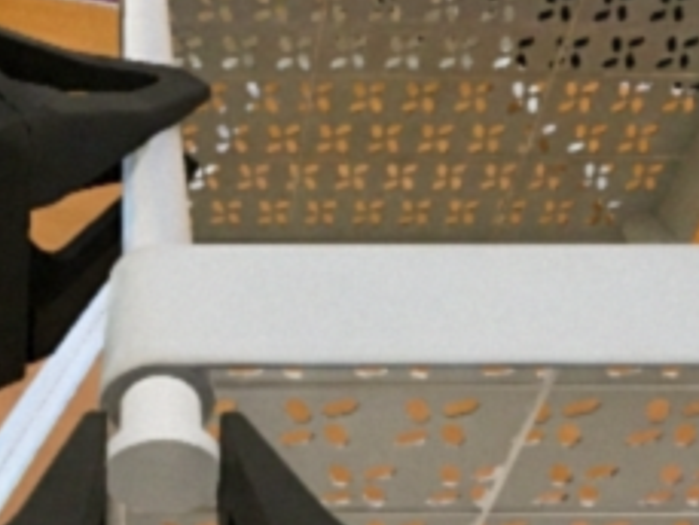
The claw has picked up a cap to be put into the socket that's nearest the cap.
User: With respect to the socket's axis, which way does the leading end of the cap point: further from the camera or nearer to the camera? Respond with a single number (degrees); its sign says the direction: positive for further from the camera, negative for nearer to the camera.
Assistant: 1
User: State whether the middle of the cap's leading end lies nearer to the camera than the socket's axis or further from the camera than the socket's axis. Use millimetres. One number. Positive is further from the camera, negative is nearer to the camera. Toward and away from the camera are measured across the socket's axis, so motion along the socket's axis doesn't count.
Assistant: -2.2
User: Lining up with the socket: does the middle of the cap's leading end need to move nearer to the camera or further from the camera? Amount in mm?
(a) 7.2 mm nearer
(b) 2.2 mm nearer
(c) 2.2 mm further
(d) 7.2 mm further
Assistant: c
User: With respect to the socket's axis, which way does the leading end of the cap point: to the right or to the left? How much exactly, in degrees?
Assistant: 0°
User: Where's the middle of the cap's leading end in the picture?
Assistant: (160, 401)
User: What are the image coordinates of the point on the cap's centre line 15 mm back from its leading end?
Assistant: (162, 474)
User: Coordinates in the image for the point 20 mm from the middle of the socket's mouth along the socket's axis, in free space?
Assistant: (163, 507)
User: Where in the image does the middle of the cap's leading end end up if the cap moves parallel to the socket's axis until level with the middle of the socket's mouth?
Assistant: (160, 398)
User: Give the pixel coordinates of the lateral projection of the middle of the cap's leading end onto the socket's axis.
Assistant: (159, 409)
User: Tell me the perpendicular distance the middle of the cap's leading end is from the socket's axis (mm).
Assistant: 2.2 mm
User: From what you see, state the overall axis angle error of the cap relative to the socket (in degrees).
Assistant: 1°
